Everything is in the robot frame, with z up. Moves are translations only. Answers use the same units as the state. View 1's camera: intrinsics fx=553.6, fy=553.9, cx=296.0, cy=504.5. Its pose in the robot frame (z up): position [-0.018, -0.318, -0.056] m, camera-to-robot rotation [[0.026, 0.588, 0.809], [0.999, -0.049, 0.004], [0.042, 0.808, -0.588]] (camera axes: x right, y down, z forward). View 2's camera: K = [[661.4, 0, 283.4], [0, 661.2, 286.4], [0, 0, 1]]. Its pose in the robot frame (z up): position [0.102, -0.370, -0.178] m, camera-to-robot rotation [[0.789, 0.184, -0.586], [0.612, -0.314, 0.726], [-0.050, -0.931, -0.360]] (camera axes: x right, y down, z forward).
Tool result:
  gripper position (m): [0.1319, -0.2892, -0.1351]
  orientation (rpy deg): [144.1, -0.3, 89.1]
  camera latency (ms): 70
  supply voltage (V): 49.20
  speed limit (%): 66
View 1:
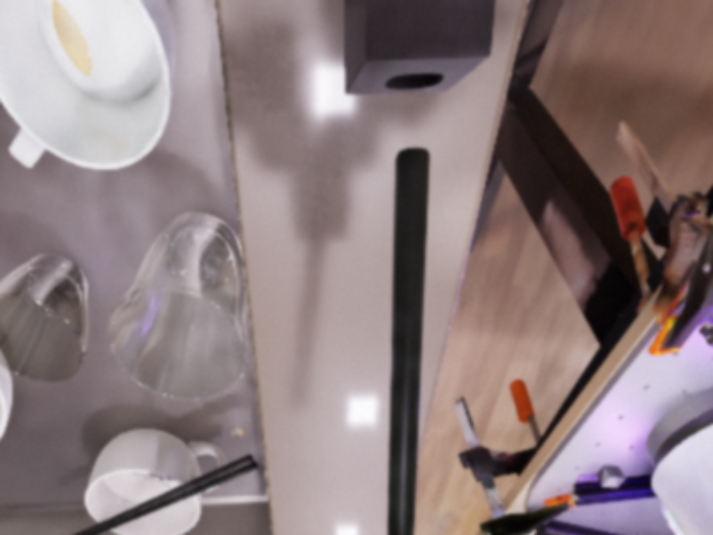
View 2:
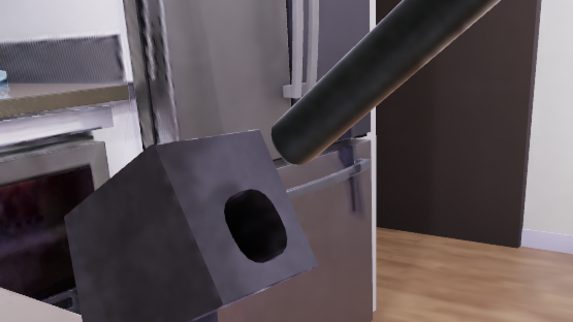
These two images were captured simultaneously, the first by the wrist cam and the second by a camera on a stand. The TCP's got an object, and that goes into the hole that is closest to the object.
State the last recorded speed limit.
66%

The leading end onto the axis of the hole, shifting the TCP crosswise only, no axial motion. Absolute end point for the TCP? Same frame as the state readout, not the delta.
[0.1359, -0.2878, -0.1423]
